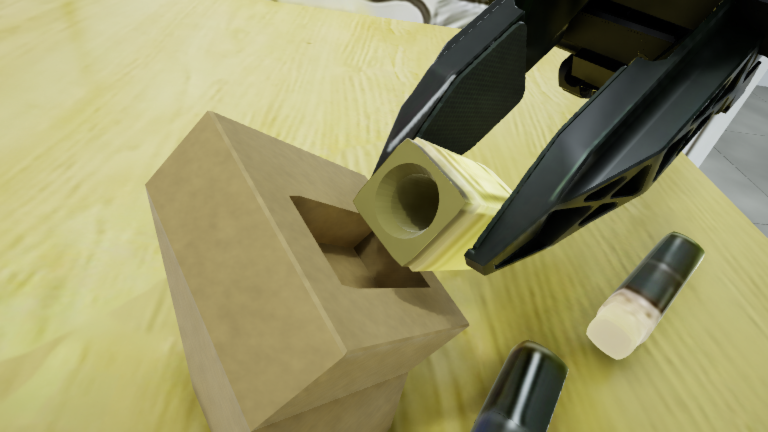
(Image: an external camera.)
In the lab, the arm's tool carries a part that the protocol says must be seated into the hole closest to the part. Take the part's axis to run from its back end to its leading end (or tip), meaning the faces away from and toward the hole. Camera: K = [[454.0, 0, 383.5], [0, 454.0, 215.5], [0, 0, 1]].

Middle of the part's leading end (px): (421, 239)
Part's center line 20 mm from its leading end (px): (476, 180)
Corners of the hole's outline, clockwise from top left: (286, 192), (383, 219), (431, 288), (344, 288)
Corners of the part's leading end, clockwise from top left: (348, 200), (434, 215), (480, 270), (402, 273)
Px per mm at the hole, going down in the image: 4.2
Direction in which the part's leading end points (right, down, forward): [-0.61, 0.70, 0.36]
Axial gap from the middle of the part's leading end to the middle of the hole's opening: 8.7 mm
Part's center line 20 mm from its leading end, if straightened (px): (483, 185)
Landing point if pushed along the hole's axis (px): (396, 260)
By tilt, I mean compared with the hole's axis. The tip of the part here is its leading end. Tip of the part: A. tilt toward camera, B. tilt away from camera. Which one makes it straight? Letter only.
A
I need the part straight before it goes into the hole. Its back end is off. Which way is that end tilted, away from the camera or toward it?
Toward the camera.
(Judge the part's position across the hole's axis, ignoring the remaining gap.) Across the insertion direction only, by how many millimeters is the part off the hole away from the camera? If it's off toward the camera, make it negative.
+8.5 mm
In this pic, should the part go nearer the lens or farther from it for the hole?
Nearer
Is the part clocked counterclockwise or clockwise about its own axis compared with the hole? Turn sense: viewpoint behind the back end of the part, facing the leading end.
Clockwise
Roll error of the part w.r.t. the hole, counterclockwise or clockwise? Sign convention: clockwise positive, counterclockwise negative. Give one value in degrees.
2
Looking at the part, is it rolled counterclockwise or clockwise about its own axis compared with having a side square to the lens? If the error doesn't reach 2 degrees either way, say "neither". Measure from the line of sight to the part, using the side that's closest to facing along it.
Clockwise
